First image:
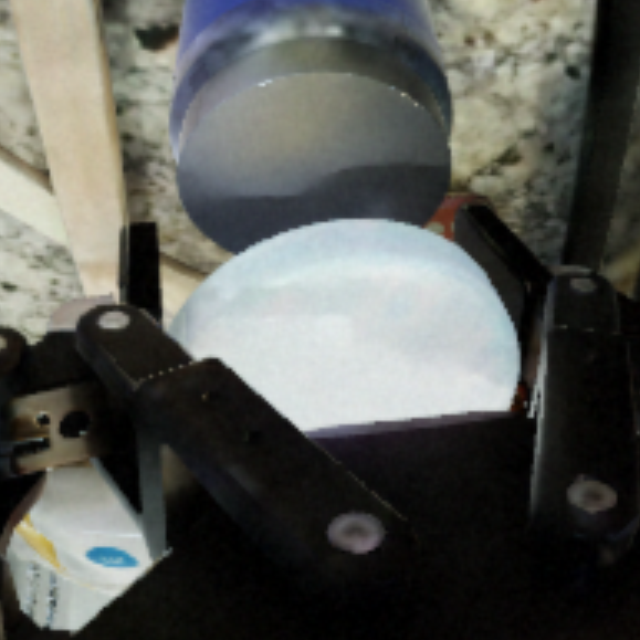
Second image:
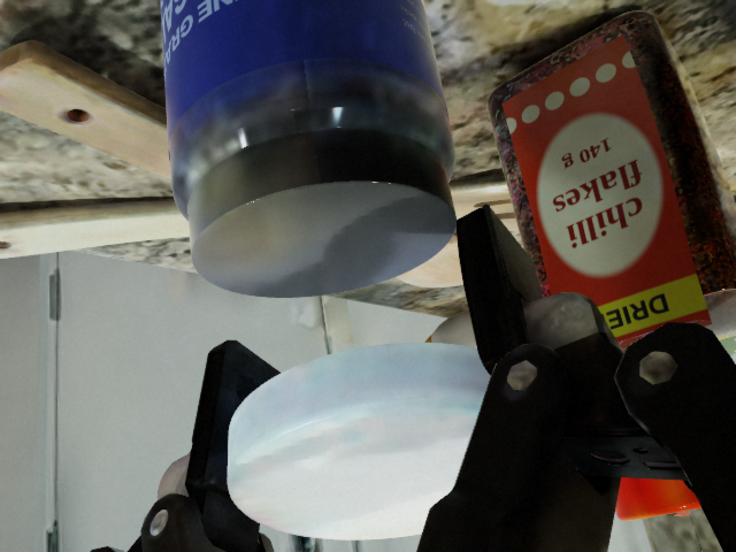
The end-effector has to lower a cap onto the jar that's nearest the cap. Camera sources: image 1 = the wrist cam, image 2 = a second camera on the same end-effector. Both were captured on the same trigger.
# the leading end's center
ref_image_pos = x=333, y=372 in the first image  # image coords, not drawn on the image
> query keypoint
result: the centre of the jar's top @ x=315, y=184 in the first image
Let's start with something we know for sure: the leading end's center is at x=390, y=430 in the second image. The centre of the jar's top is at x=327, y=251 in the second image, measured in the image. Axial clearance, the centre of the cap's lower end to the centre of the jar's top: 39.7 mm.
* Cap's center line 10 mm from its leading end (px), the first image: x=344, y=408
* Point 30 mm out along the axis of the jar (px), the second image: x=347, y=384
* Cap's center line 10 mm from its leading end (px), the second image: x=395, y=477
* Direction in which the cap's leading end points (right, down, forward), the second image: [-0.08, -0.77, 0.64]
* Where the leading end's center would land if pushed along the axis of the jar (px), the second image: x=359, y=256
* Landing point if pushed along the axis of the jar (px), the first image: x=324, y=214
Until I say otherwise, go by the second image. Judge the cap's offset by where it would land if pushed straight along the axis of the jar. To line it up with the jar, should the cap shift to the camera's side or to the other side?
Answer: the camera's side
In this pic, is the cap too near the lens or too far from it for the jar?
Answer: Too far
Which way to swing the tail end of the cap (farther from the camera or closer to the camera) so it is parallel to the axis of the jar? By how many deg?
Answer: 19° farther
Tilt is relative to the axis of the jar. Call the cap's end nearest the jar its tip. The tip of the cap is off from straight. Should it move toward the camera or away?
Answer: toward
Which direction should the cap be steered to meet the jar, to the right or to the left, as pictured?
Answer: It should be steered to the left.
